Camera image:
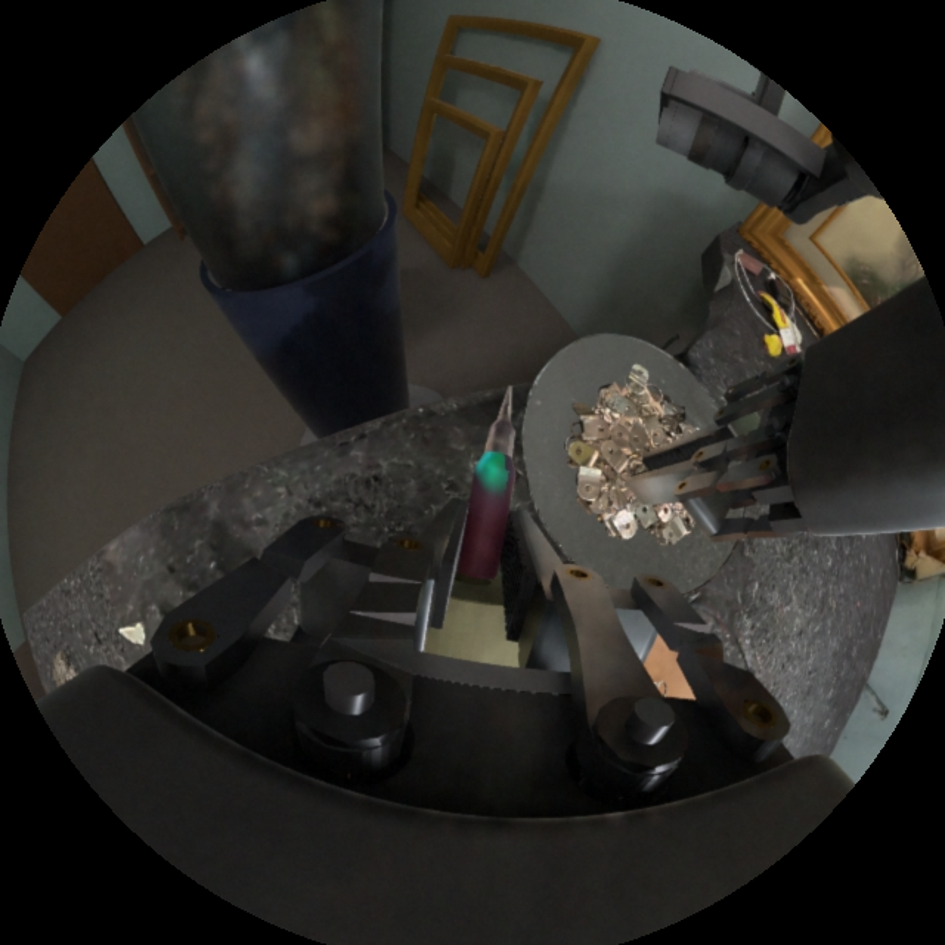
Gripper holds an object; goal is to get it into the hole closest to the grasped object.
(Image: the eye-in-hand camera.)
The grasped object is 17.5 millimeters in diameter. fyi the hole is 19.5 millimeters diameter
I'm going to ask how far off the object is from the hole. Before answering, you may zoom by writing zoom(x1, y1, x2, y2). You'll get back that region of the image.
zoom(310, 370, 570, 630)
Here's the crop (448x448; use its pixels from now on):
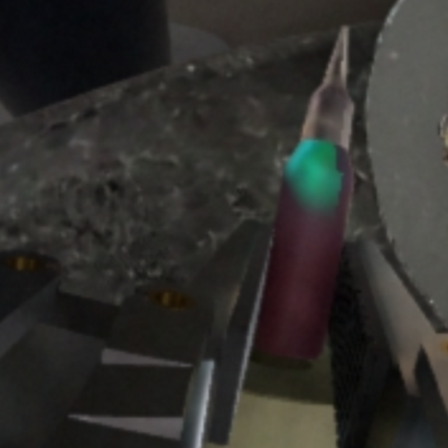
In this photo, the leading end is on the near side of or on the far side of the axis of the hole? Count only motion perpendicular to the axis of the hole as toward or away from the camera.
near side
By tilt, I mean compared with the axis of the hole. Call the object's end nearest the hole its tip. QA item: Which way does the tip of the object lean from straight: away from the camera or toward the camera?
The tip leans 6.2° toward the camera.
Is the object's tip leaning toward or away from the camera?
It's leaning toward the camera.
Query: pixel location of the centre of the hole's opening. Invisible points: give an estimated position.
[275, 358]
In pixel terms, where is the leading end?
[286, 352]
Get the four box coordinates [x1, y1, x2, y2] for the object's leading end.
[250, 345, 321, 360]
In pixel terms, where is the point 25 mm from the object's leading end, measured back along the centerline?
[305, 250]
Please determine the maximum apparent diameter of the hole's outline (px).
76
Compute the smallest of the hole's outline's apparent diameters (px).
18
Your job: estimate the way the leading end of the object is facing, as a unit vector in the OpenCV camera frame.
[-0.18, 0.97, -0.18]
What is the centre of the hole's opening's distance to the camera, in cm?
15.4 cm
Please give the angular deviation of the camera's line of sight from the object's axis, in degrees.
83.3
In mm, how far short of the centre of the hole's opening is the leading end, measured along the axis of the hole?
4.7 mm
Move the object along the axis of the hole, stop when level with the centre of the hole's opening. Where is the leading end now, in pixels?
[282, 371]
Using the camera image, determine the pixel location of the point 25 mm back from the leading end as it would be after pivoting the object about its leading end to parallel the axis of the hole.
[305, 250]
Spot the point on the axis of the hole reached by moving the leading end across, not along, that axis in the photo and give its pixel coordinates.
[278, 341]
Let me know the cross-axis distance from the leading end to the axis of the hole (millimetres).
11.3
